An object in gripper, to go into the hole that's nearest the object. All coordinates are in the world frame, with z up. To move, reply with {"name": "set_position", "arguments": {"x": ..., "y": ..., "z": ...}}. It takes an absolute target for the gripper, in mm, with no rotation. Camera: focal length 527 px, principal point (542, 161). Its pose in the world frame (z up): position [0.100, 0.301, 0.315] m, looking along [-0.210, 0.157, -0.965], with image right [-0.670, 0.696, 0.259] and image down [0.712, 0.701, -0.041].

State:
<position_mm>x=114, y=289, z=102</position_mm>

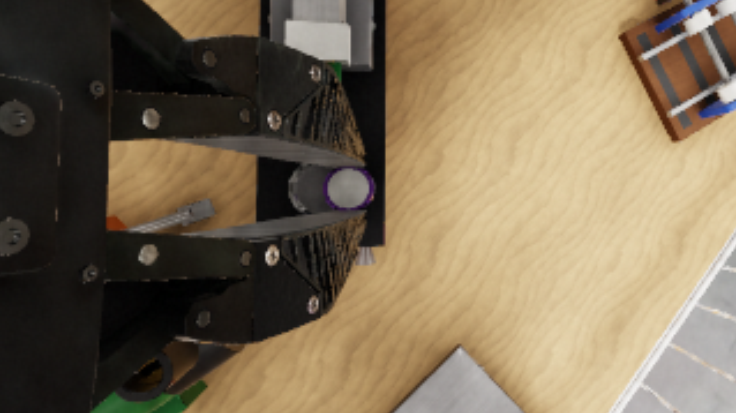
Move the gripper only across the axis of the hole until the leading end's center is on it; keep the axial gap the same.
{"name": "set_position", "arguments": {"x": 122, "y": 281, "z": 102}}
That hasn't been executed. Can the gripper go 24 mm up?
{"name": "set_position", "arguments": {"x": 114, "y": 289, "z": 126}}
